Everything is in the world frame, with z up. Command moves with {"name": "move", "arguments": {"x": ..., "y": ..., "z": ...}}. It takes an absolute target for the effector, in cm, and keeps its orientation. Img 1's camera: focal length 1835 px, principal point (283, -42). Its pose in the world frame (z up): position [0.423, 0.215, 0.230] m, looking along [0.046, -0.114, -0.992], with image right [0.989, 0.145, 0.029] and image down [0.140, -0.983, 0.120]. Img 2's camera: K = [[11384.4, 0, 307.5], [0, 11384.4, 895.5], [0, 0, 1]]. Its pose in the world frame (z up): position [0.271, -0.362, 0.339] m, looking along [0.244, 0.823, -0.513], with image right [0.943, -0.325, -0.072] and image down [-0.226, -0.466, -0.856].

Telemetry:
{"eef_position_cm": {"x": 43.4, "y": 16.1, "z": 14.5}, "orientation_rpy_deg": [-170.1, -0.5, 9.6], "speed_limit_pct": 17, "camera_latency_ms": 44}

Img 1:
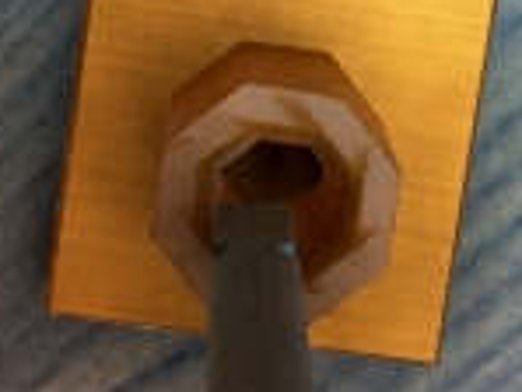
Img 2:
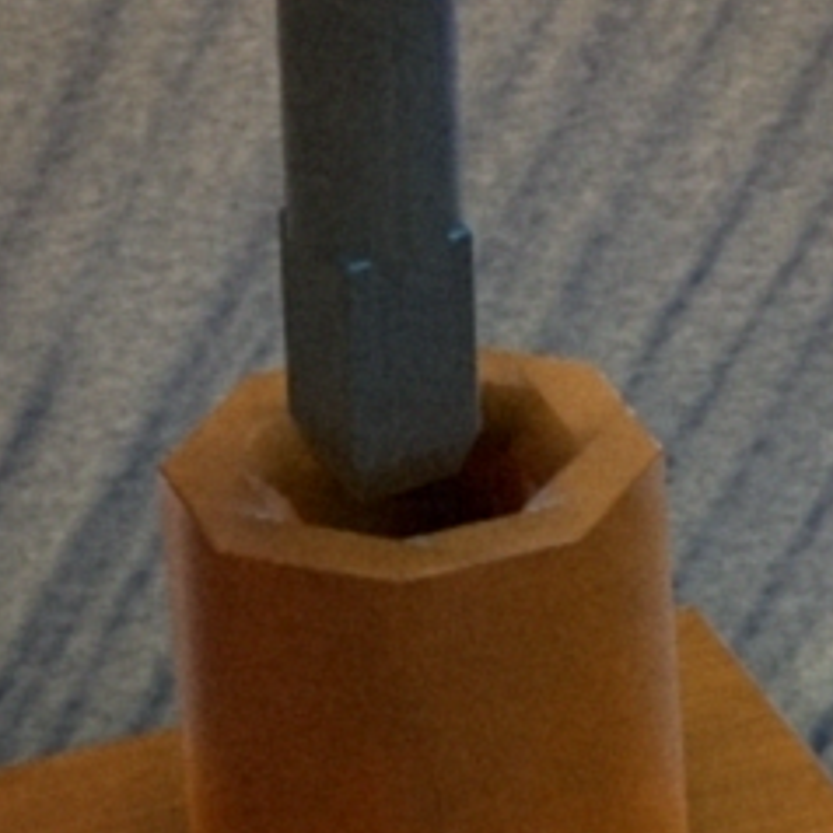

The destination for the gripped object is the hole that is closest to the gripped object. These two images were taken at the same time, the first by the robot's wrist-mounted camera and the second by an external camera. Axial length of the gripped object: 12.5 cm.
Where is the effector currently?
{"x": 43.4, "y": 16.1, "z": 14.5}
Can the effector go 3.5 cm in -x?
{"name": "move", "arguments": {"x": 39.9, "y": 16.1, "z": 14.5}}
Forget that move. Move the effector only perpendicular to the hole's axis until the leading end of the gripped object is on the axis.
{"name": "move", "arguments": {"x": 43.6, "y": 16.4, "z": 14.5}}
